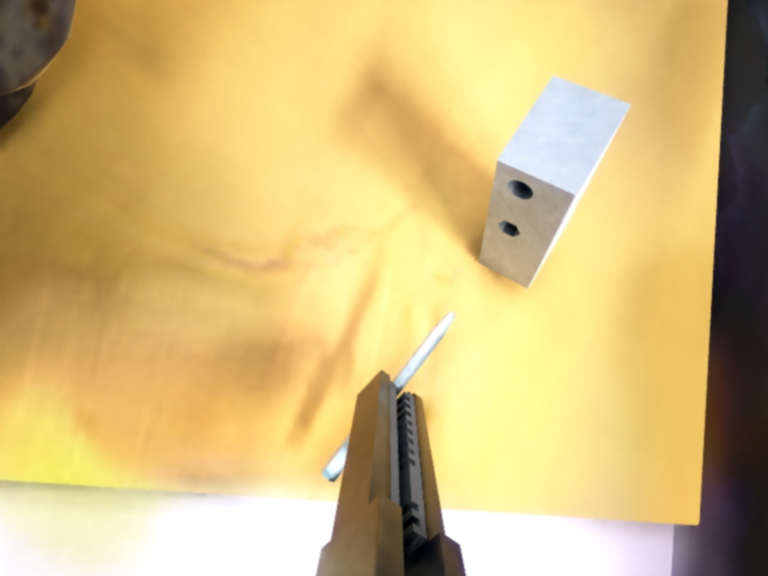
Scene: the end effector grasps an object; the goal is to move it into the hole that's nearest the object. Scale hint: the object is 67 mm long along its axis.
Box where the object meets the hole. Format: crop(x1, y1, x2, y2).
crop(330, 180, 560, 410)
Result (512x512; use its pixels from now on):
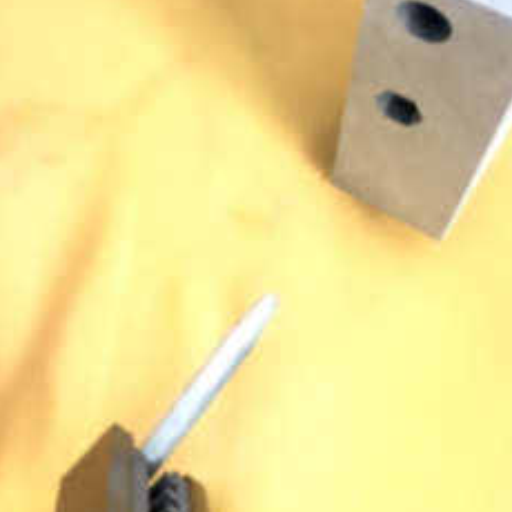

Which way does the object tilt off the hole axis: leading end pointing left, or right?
right

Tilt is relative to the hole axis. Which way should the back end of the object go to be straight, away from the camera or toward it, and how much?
Toward the camera, 11.2 degrees.

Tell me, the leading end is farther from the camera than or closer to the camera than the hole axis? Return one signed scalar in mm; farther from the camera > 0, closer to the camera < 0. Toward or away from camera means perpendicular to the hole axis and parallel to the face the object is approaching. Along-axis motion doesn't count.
7.3

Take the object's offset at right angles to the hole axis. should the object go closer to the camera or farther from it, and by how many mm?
closer to the camera, 7.3 mm

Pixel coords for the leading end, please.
(273, 296)

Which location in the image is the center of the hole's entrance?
(398, 108)

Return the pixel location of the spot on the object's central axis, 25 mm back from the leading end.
(169, 430)

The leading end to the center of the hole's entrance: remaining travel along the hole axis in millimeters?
32.7 mm

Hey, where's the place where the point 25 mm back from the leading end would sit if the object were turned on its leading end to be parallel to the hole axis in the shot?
(182, 440)

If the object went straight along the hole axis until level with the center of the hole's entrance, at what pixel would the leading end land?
(381, 125)

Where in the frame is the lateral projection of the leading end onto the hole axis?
(285, 288)

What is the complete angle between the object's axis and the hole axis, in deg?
12.4 degrees

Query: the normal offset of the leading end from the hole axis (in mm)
7.4 mm
